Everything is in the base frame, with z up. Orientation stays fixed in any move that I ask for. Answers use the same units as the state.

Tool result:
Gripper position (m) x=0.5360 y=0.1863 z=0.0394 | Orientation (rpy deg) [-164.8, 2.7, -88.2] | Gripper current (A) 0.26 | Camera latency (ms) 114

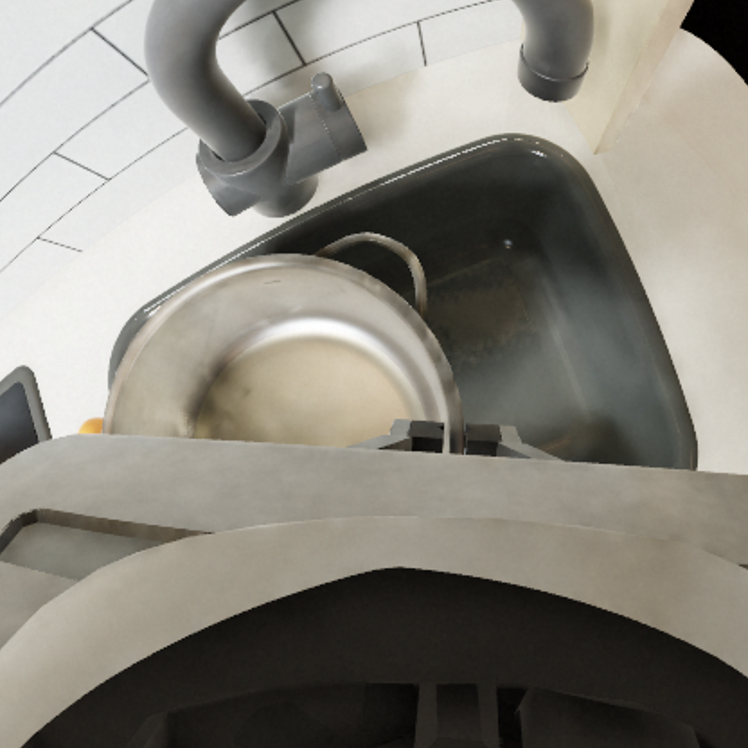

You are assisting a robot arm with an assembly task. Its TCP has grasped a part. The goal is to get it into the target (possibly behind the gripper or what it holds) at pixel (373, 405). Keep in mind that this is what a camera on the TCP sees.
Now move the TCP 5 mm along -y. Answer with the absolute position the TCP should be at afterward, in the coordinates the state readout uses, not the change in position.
x=0.5360 y=0.1813 z=0.0394
